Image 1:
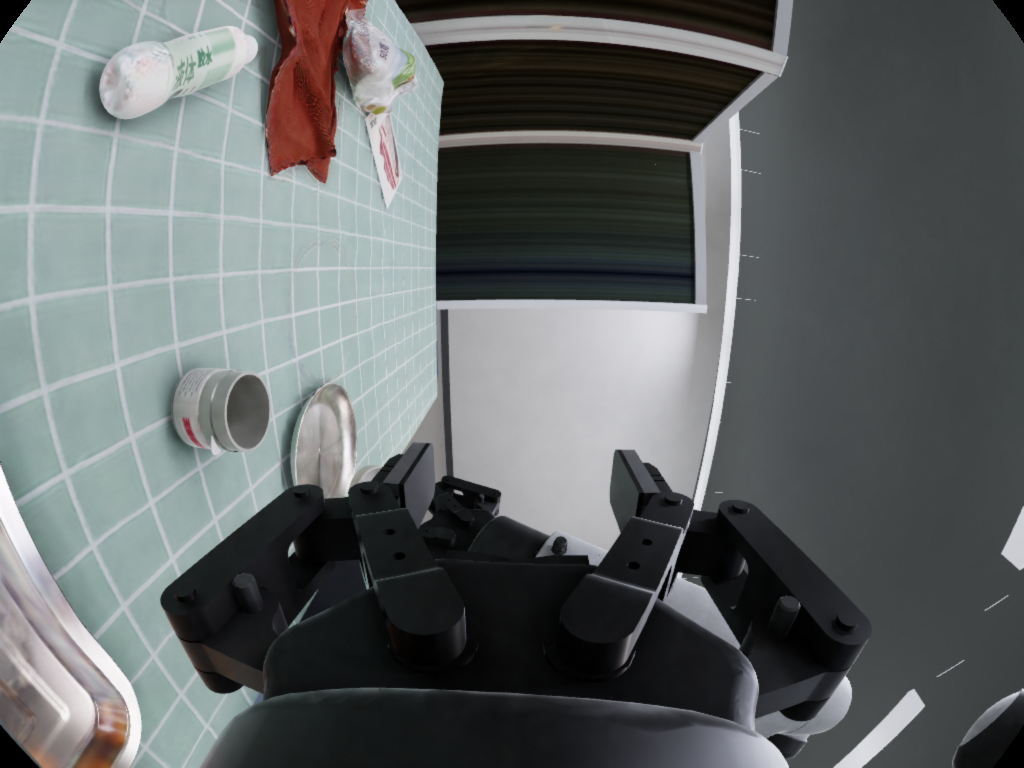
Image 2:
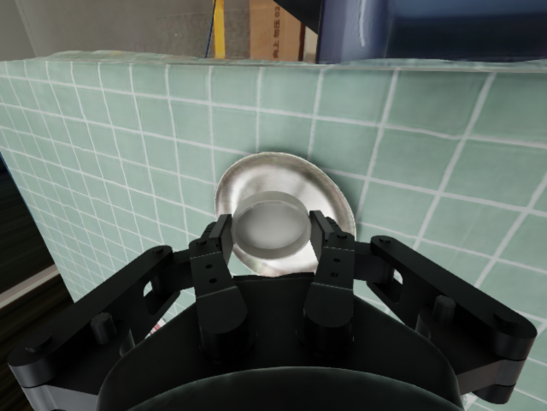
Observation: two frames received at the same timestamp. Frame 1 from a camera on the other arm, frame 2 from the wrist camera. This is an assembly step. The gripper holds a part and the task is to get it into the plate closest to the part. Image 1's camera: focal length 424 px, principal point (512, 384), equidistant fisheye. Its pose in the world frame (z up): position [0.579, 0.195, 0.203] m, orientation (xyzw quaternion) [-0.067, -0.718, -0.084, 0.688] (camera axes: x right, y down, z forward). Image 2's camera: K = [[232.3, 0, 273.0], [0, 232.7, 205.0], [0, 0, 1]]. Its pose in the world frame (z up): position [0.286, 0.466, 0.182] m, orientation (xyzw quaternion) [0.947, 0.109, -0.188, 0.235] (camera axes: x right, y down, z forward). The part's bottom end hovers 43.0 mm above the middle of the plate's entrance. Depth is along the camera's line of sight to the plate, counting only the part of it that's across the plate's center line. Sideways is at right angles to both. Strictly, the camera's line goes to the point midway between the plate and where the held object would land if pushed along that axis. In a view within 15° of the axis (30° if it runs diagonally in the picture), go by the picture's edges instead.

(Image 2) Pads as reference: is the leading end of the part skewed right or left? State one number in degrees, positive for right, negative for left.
0
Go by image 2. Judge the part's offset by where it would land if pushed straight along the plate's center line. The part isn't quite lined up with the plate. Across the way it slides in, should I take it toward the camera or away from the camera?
away
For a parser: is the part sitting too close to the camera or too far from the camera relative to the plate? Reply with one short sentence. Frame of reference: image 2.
It is too close to the camera.
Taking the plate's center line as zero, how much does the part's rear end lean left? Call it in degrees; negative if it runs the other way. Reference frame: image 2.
-28
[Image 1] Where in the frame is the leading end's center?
(369, 491)
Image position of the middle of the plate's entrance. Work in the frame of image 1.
(330, 454)
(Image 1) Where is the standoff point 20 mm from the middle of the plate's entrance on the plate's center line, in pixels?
(348, 455)
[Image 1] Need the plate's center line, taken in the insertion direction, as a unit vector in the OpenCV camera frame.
[-1.00, -0.03, 0.04]
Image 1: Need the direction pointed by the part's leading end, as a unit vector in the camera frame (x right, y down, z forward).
[-0.86, -0.01, 0.51]
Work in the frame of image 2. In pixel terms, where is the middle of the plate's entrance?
(276, 225)
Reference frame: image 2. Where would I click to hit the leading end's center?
(270, 222)
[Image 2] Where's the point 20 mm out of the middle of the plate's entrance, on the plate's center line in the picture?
(267, 236)
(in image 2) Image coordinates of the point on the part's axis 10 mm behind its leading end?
(271, 232)
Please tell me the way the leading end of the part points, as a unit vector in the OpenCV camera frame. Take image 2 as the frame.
[-0.05, -0.59, 0.81]
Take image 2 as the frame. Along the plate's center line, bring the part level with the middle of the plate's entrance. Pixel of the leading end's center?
(292, 198)
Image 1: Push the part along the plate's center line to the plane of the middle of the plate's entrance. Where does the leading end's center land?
(329, 487)
